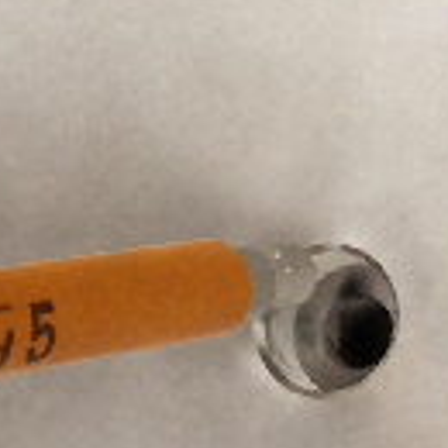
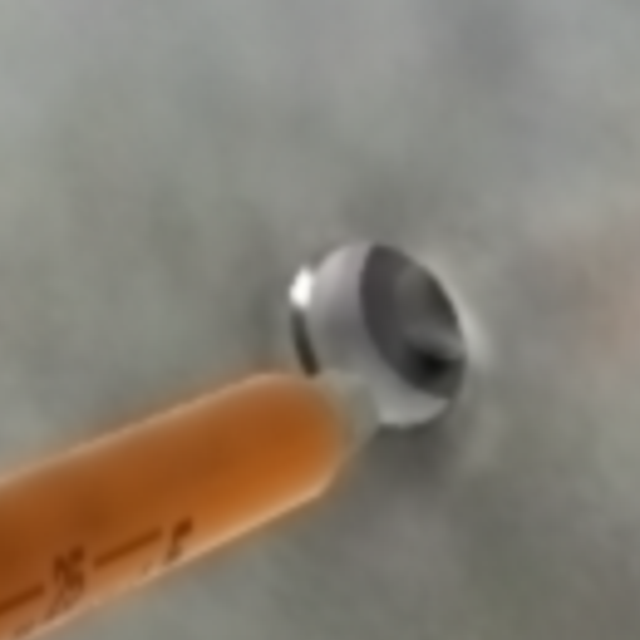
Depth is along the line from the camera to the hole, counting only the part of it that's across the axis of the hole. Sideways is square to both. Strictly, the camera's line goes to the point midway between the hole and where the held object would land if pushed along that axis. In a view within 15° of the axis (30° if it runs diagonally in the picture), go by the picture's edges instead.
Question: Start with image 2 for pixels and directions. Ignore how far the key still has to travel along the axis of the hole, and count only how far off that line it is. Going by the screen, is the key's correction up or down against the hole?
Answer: The correction is up on the screen.
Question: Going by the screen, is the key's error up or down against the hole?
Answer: The error is down on the screen.
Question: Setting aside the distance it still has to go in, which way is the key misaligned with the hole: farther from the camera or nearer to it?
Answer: Farther
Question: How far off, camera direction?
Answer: 1.8 mm too far from the camera.
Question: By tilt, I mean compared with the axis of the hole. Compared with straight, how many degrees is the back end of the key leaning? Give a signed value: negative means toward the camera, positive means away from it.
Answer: -18°
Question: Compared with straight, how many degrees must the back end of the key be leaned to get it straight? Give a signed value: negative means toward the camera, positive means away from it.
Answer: +18°
